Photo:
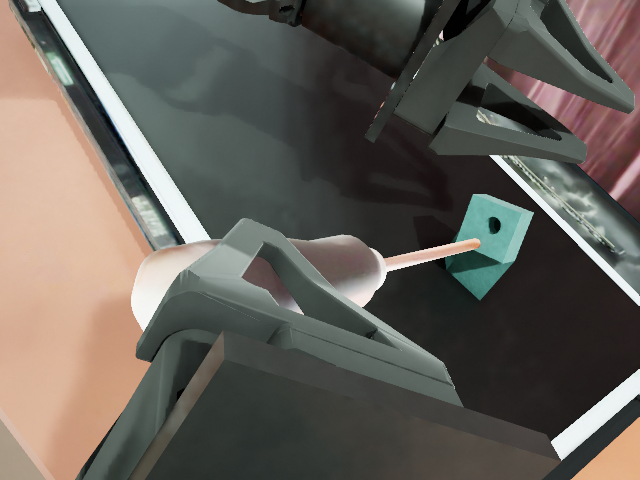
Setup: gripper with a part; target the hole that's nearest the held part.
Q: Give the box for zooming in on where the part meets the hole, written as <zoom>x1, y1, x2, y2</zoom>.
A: <zoom>420, 180, 520, 280</zoom>
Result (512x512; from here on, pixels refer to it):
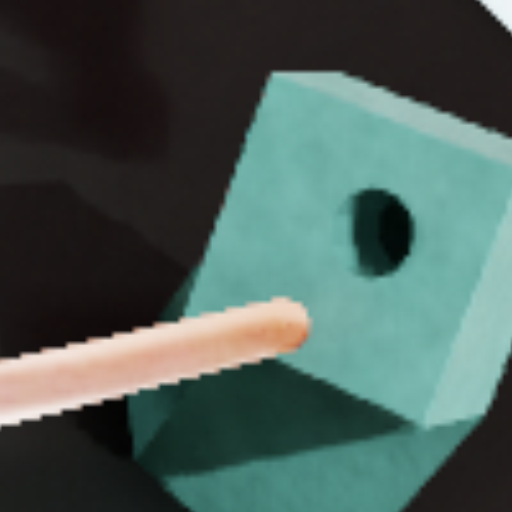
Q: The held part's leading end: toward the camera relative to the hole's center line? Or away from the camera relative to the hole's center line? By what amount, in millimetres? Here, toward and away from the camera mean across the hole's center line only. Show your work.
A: Leading end at (284, 325), hole at (371, 233)
Gap along the axis ≈ 4.9 mm
Pushed straight in, it lands at (302, 322)
Its miss has a component of 80.5 px away from the camera
Scale that way ≈ 8.78 px/mm
Offset = 80.5 / 8.78 = 9.2 mm
Answer: away, 9.2 mm
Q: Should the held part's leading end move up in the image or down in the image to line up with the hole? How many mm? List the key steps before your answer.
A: Leading end at (284, 325), hole at (371, 233)
Gap along the axis ≈ 4.9 mm
Pushed straight in, it lands at (302, 322)
Its miss has a component of 79.4 px down in the image
Scale that way ≈ 9.21 px/mm
Offset = 79.4 / 9.21 = 8.6 mm
Answer: up, 8.6 mm
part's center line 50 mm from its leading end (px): (70, 361)
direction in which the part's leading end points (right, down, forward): [0.61, -0.06, 0.79]
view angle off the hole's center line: 23°
